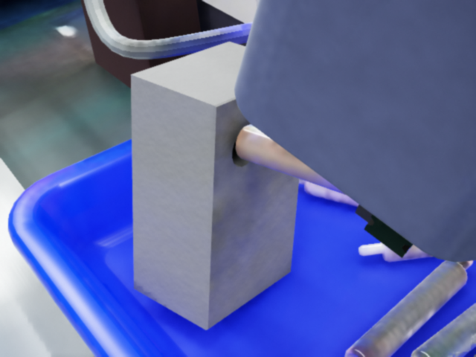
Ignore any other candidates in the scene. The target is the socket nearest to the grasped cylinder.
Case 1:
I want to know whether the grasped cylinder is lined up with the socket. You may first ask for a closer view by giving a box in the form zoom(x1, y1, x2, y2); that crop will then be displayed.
zoom(210, 60, 320, 170)
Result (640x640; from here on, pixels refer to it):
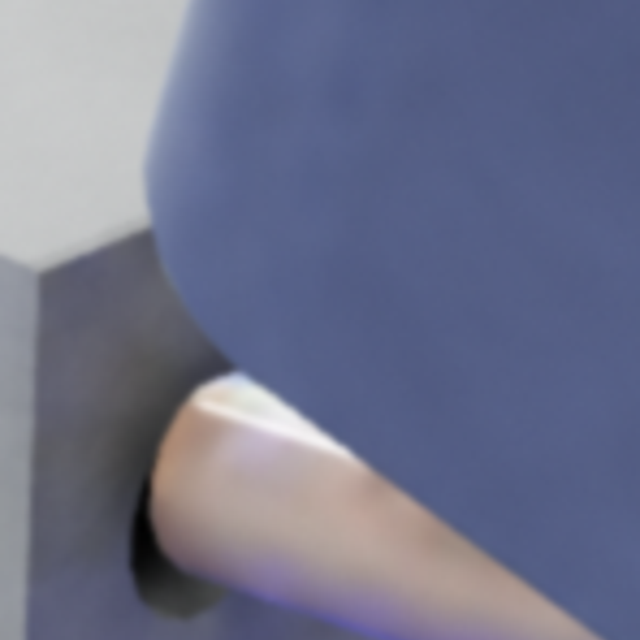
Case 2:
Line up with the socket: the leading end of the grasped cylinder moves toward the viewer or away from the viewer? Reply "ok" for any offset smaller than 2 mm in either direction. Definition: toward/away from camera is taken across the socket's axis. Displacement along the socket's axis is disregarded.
Away
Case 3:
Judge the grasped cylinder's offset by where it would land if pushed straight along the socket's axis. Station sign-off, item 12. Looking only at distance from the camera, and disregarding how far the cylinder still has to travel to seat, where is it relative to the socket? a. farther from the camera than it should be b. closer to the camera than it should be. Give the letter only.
b
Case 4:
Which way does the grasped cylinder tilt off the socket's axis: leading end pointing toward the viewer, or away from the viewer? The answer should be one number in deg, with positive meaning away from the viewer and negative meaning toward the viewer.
-1
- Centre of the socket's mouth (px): [207, 507]
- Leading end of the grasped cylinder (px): [208, 470]
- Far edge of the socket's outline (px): [268, 530]
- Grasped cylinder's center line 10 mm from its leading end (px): [365, 522]
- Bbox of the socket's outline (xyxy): [130, 393, 282, 619]
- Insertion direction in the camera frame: [-0.77, -0.33, 0.55]
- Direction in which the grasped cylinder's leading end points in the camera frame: [-0.79, -0.29, 0.54]
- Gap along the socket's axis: 2.7 mm
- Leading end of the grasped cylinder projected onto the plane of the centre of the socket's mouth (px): [168, 454]
